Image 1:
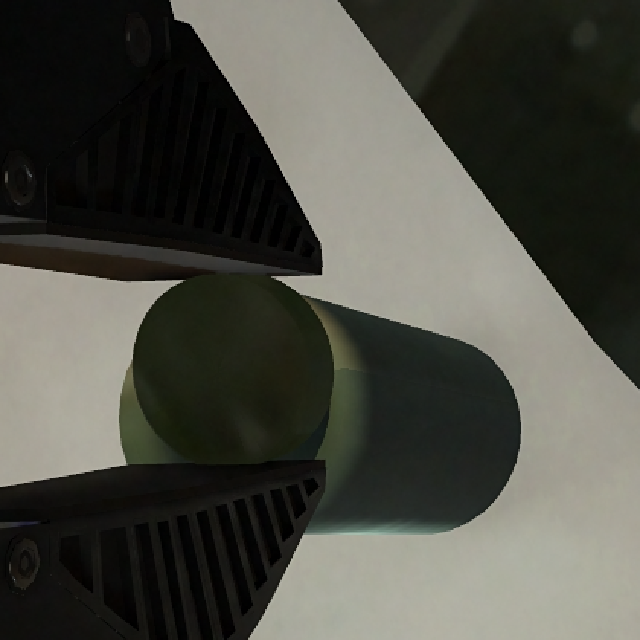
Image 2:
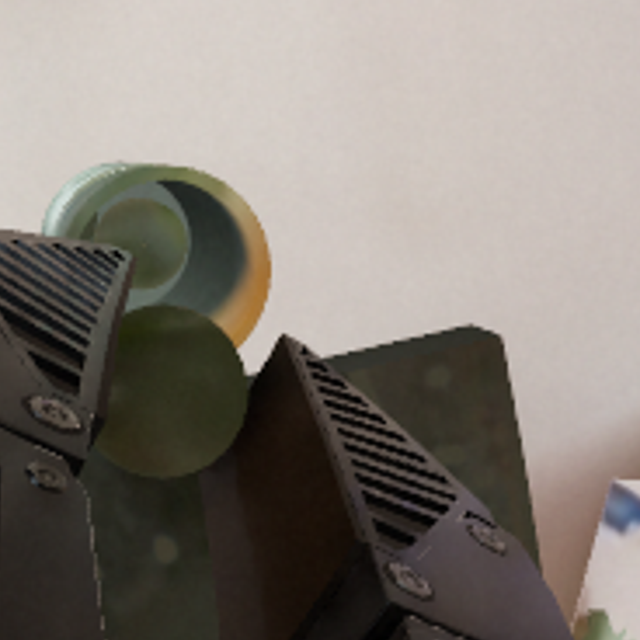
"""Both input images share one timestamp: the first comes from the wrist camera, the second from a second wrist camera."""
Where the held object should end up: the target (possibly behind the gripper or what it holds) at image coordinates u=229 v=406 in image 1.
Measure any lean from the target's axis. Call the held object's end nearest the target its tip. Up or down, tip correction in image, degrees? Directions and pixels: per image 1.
Down 13°

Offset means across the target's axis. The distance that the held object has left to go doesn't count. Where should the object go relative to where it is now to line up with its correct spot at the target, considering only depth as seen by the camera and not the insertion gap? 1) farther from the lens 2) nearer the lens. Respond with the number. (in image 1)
1

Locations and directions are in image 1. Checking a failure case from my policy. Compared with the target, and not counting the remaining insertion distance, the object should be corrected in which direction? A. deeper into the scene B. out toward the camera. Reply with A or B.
A

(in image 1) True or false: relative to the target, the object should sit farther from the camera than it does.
True

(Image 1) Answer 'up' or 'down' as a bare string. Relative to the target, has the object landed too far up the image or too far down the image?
up

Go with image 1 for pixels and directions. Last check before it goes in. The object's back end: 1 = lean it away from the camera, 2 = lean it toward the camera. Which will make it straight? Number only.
1

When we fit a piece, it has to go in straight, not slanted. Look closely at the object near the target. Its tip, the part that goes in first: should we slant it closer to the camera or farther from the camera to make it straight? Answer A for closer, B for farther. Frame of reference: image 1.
A

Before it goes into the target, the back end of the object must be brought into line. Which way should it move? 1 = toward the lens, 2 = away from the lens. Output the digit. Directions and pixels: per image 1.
2
